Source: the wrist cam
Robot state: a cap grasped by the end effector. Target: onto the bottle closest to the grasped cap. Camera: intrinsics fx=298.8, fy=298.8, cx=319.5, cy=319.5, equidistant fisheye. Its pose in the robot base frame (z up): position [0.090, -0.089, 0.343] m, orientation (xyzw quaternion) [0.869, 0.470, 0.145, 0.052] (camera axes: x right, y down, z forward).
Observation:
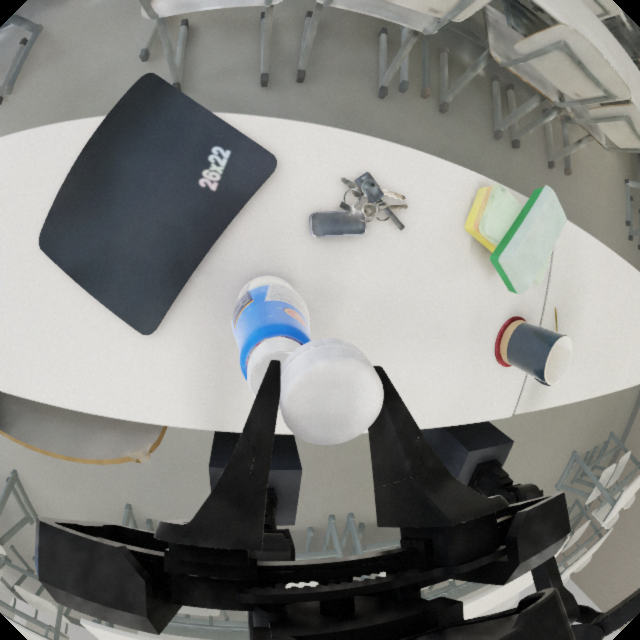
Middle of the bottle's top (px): (282, 380)
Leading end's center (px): (324, 381)
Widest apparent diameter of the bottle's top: 66 px
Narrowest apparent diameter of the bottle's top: 59 px
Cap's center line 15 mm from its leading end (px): (332, 400)
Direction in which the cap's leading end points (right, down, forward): [-0.18, -0.30, 0.94]
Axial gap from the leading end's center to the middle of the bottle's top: 20.0 mm
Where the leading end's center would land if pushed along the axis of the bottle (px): (315, 364)

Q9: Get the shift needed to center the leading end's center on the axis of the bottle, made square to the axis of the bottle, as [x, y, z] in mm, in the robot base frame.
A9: [-2.5, -18.3, 0.0]

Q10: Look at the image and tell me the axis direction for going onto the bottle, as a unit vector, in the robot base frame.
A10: [0.00, 0.00, -1.00]

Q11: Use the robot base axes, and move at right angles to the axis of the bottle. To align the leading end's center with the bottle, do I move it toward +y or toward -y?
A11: -y

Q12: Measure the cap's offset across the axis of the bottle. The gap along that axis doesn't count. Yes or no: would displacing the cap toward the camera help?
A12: No

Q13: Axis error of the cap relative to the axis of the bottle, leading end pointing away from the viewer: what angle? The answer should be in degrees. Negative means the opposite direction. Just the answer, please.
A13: -4

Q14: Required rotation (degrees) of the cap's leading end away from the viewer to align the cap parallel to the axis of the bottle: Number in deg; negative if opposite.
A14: +4
